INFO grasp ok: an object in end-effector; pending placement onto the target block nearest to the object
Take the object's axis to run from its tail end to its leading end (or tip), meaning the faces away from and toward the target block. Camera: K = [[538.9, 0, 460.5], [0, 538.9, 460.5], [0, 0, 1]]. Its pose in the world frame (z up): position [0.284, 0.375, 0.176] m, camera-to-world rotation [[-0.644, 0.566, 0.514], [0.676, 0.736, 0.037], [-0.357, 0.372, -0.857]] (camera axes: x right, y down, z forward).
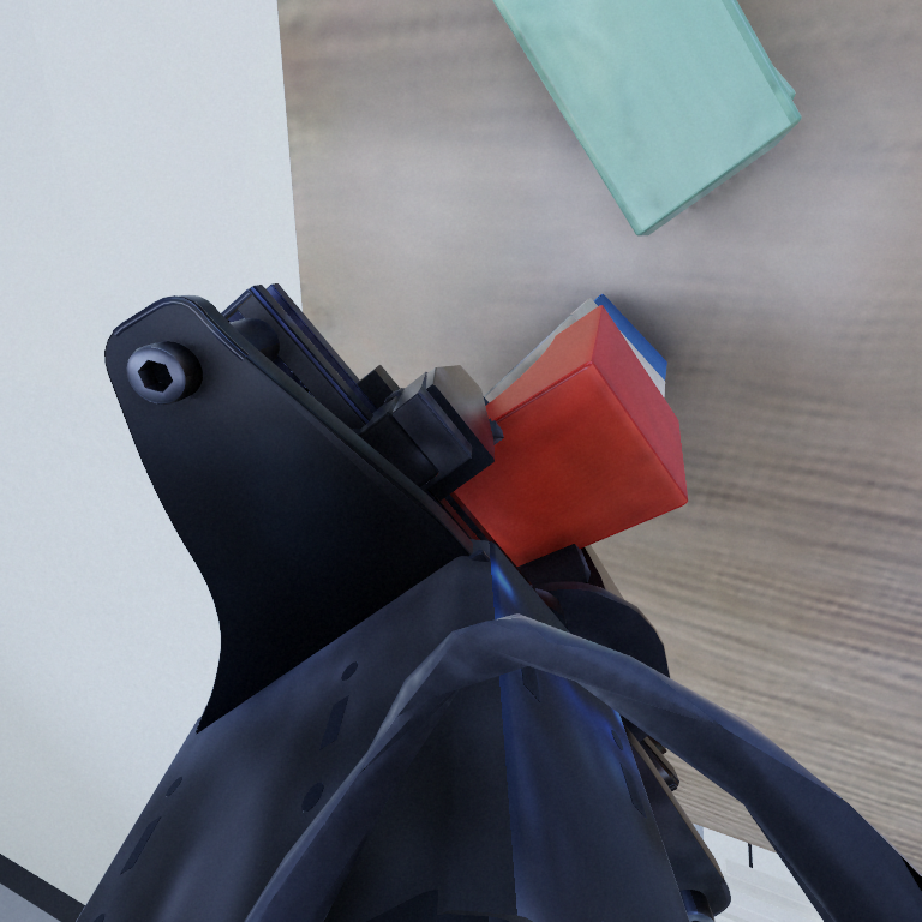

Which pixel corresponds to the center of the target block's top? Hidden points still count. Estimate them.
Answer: [517, 449]

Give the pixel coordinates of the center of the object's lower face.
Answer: [521, 434]

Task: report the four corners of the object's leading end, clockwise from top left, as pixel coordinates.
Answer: [389, 446], [601, 302], [682, 420], [463, 529]

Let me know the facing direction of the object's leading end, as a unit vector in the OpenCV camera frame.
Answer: [0.27, -0.52, 0.81]

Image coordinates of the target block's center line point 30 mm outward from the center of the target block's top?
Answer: [475, 503]

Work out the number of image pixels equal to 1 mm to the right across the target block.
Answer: 4.0

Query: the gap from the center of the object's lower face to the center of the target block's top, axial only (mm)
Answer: 5.9 mm

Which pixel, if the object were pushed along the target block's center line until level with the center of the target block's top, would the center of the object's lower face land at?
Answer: [528, 426]

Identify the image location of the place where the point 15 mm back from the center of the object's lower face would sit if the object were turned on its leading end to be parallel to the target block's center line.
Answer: [502, 459]

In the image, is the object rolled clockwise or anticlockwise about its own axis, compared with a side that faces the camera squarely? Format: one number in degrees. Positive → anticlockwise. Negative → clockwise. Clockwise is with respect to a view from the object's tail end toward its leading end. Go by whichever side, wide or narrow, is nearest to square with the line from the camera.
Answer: -35

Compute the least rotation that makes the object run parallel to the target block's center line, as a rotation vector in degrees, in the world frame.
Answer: [10, -3, 0]

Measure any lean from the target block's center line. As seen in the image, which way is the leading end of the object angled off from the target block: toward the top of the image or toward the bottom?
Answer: top

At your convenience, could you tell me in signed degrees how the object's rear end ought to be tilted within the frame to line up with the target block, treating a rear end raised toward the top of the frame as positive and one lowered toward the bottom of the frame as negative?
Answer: +9°

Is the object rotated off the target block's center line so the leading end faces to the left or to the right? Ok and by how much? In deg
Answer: Left, 5°

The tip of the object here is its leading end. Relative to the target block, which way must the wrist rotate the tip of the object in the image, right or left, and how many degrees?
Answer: Right, 5 degrees

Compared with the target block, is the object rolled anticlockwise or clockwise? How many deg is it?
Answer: Clockwise, 9°

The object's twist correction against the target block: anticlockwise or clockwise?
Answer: The twist correction is anticlockwise.

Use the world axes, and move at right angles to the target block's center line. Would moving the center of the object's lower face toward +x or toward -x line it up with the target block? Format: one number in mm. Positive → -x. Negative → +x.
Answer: -6.0

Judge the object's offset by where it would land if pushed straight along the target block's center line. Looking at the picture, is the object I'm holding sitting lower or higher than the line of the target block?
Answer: higher

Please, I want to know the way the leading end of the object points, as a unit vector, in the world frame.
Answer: [-0.06, -0.17, -0.98]

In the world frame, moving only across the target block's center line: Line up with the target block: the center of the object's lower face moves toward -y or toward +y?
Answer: +y
